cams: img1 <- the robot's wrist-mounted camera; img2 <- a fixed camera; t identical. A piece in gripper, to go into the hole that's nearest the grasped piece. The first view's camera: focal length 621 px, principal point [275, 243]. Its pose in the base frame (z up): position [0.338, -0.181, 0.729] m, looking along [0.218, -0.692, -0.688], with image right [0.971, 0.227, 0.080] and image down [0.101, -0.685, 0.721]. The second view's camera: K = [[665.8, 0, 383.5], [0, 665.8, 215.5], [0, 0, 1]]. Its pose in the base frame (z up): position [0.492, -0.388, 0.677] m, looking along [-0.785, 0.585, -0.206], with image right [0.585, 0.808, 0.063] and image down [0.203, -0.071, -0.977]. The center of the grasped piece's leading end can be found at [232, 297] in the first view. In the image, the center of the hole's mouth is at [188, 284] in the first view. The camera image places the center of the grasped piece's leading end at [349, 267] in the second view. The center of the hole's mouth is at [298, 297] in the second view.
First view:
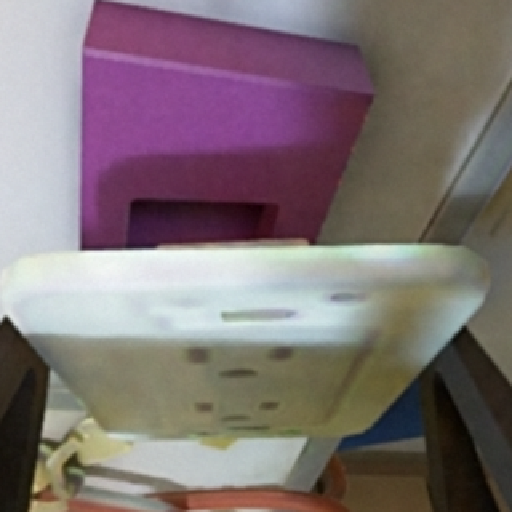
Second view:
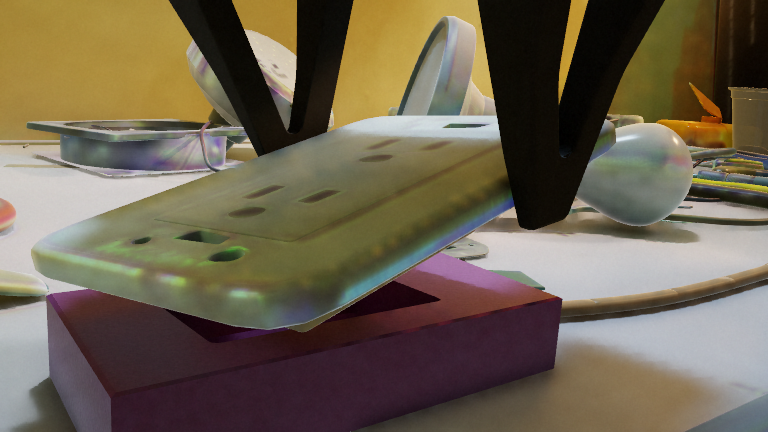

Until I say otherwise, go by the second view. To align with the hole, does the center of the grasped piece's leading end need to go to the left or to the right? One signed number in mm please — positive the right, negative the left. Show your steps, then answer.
Leading end at [349, 267], hole at [298, 297]
Gap along the axis ≈ 9.6 mm
Pushed straight in, it lands at [347, 305]
Its miss has a component of 49.5 px to the right
Scale that way ≈ 4.05 px/mm
Offset = 49.5 / 4.05 = 12.2 mm
Answer: -12.2

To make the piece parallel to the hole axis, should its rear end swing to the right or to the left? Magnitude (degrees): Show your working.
Leading end at [349, 267]
20 mm back along its center line: [335, 189]
If it were straight, that would be at [354, 186]
The difference has a component of 19.2 px to the left
At about 4.28 px/mm, that's 19.2 / 4.28 = 4.5 mm
Its rear end leans asin(4.5 / 20) = 13° that way, so its leading end points to the right
Answer: right, 13°

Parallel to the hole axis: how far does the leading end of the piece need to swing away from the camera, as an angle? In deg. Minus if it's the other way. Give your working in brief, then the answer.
If it were straight, the piece would be seen about 74° from end-on
It's seen about 67° from end-on
Its rear end leans 74 - 67 = 7° nearer to the camera, so its leading end points further from the camera
Answer: -7

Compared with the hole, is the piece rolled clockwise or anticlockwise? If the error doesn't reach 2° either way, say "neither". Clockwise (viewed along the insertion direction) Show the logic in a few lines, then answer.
Across its leading end, its midline runs from [248, 324] to [428, 222]
Matched to the hole, that would run from [234, 317] to [444, 226]
So it's rolled about 11° anticlockwise
Answer: anticlockwise

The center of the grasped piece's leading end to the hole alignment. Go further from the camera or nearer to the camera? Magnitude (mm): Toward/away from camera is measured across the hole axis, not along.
further, 4.6 mm

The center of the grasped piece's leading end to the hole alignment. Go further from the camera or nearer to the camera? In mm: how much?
further, 4.6 mm

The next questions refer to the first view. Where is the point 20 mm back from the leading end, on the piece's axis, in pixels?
[230, 374]

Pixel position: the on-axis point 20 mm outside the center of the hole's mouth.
[186, 347]

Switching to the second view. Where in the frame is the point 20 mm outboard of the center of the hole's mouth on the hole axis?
[301, 219]

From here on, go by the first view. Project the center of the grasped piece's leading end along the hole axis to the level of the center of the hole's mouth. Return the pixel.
[231, 268]

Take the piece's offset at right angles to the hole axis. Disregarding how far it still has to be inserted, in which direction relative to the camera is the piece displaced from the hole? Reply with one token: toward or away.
toward

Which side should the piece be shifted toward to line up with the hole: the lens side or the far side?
the far side

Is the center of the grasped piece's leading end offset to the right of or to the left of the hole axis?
right

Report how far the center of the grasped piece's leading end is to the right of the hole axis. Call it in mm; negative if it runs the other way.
11.5
